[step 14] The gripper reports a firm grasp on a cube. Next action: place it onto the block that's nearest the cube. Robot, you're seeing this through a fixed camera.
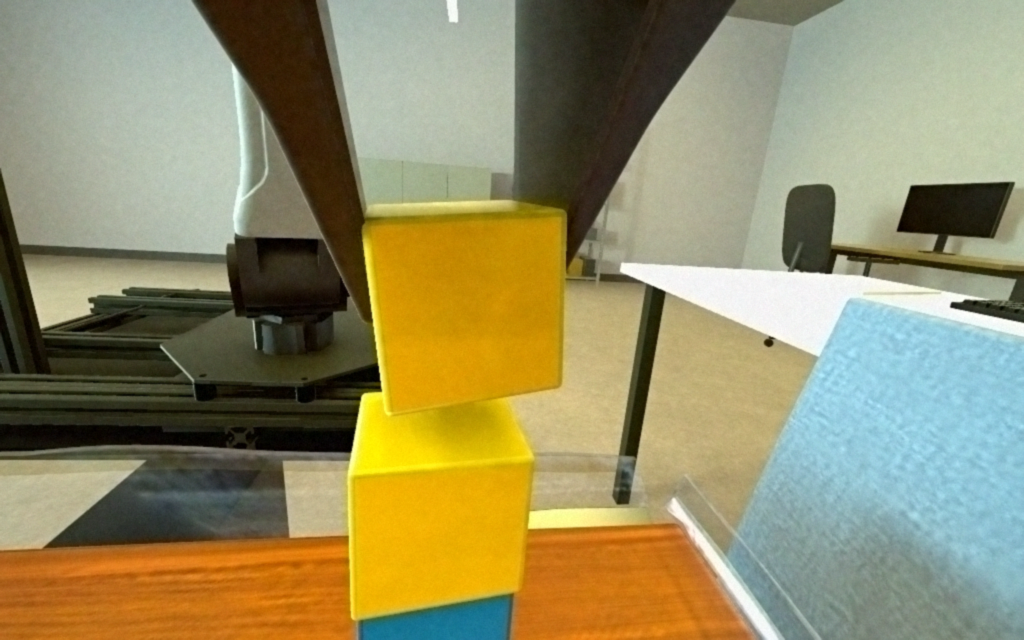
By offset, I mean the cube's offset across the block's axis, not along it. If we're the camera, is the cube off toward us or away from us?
away from us

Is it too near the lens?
No

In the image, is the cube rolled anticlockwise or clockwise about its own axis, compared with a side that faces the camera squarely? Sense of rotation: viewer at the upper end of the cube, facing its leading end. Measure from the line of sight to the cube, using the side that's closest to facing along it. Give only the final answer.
anticlockwise

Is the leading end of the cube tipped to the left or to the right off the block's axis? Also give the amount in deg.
right, 5 degrees

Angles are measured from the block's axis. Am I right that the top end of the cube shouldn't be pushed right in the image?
No

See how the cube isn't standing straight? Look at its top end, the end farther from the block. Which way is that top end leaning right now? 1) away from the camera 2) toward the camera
2

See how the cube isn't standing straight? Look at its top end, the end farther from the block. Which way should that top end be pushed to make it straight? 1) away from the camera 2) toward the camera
1

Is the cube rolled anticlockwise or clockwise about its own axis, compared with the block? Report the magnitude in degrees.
anticlockwise, 2 degrees

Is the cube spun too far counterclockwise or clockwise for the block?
Counterclockwise
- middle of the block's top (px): (439, 420)
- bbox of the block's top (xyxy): [343, 384, 540, 476]
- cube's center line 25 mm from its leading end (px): (455, 232)
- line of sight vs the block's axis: 60 degrees
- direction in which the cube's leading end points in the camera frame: [0.02, 0.94, 0.33]
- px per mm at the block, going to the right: 5.3
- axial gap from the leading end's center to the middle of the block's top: 10.6 mm
